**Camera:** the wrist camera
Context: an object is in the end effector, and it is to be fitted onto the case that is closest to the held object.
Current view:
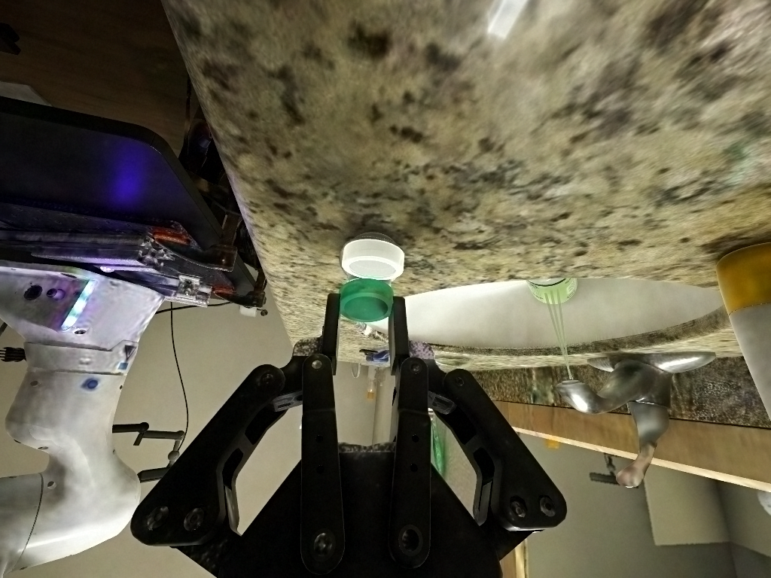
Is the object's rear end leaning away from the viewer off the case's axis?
no
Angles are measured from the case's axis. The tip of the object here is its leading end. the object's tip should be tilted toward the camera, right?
yes
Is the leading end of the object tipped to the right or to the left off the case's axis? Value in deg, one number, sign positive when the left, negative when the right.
4
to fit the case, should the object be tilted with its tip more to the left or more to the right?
right
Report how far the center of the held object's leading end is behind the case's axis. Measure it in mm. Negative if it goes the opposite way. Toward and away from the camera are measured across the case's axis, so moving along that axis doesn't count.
-12
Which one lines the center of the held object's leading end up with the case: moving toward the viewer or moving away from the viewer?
away
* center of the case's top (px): (368,285)
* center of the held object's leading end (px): (366,295)
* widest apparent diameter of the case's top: 44 px
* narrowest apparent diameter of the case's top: 14 px
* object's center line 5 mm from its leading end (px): (366,302)
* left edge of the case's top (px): (346,283)
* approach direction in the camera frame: [0.08, -0.95, 0.31]
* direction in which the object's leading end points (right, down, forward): [-0.02, -0.81, 0.59]
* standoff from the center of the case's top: 10 mm
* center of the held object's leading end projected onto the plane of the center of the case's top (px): (368,278)
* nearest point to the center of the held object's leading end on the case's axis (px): (367,301)
